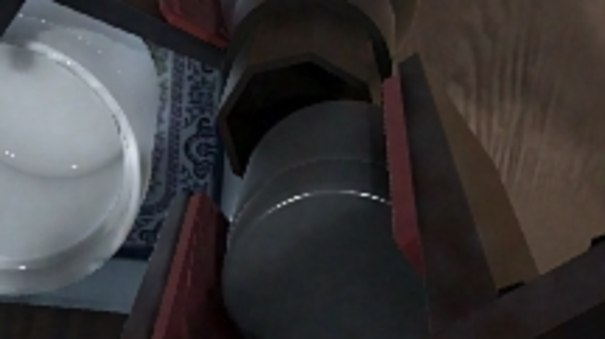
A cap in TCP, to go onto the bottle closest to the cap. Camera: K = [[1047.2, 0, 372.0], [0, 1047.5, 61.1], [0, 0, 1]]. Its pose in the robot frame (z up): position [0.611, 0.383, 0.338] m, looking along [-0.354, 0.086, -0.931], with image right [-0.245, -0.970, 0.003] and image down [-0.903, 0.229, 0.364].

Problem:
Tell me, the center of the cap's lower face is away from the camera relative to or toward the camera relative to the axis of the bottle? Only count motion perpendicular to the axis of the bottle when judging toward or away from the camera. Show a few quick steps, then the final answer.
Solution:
Leading end at (346, 196), bottle at (299, 130)
Gap along the axis ≈ 5.8 mm
Pushed straight on, it lands at (347, 178)
Its miss has a component of 43.8 px away from the camera
Scale that way ≈ 5.81 px/mm
Offset = 43.8 / 5.81 = 7.5 mm
So: Away
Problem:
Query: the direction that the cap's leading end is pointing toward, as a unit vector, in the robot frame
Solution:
[-0.04, 0.00, -1.00]
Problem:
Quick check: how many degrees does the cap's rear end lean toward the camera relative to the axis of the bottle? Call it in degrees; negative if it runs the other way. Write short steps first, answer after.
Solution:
If it were straight, the cap would be seen about 29° from end-on
It's seen about 27° from end-on
Its rear end leans 29 - 27 = 2° toward the camera, so its leading end points away from the camera
So: 2
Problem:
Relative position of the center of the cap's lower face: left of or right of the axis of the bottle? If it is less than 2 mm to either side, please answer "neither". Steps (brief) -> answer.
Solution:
Leading end at (346, 196), bottle at (299, 130)
Gap along the axis ≈ 5.8 mm
Pushed straight on, it lands at (347, 178)
Its miss has a component of 51.6 px right
Scale that way ≈ 6.47 px/mm
Offset = 51.6 / 6.47 = 8.0 mm
So: Right
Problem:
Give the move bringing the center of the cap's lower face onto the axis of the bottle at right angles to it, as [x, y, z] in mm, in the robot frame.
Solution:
[9.8, 5.0, 0.0]
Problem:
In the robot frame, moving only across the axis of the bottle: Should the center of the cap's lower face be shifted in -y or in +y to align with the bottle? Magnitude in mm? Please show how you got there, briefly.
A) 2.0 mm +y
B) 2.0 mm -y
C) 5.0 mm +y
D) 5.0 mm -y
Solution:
Move right ≈ -8.0 mm, along [-0.34, -0.94, 0.00]
Move away from the camera ≈ -7.5 mm, along [-0.94, 0.34, 0.00]
y: -8.0 × -0.94 + -7.5 × 0.34 = 5.0 mm
So: C
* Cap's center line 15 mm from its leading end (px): (342, 245)
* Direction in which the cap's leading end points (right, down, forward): [0.01, -0.33, 0.94]
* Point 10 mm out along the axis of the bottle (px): (295, 159)
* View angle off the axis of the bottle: 25 degrees
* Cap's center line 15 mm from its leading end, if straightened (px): (344, 249)
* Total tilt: 2 degrees
